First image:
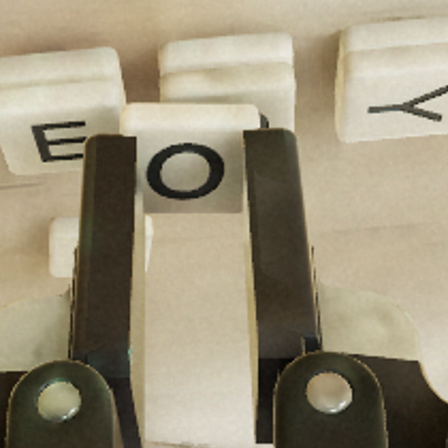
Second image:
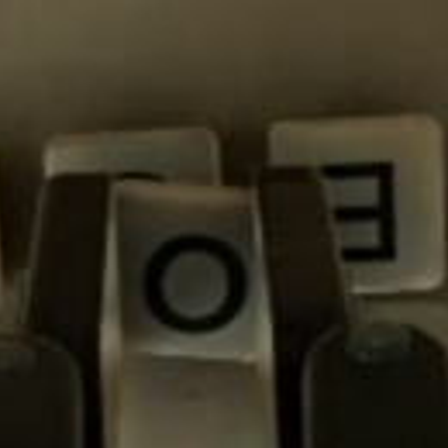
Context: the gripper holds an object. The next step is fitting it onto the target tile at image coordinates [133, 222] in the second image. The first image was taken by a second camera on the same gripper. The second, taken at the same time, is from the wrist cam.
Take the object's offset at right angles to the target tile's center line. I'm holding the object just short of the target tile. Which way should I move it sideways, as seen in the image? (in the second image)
Left.

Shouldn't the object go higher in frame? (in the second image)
Yes

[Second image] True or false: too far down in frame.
True

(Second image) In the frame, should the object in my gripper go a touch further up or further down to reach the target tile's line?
up

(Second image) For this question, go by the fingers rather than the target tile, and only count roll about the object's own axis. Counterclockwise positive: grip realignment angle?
+6°

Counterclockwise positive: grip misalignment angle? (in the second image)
-6°

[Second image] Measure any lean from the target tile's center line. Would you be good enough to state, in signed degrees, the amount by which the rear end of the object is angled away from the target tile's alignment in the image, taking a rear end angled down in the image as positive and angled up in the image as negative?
+14°

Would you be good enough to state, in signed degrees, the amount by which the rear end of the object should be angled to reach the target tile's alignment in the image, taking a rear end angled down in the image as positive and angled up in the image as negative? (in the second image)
-14°

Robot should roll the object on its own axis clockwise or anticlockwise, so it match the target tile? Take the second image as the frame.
anticlockwise

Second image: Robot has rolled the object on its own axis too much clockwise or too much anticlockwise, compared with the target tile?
clockwise
